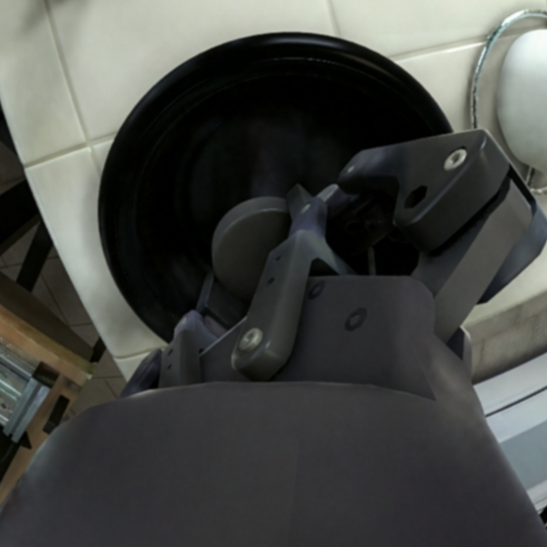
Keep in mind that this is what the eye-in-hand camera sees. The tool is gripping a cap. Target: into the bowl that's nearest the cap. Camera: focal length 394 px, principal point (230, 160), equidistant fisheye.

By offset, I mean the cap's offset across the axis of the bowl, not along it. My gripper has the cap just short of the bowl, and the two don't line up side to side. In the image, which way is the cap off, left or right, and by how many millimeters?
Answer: Left, 12.3 mm

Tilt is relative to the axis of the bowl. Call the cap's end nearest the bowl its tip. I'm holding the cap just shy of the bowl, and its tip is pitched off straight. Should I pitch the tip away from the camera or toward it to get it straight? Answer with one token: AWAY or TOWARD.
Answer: AWAY

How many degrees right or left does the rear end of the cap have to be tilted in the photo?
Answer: 6° left.

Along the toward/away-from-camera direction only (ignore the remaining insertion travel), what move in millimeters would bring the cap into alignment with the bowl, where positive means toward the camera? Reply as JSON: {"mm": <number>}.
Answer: {"mm": -5.1}

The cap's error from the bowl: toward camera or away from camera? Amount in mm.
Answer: Toward camera, 5.1 mm.
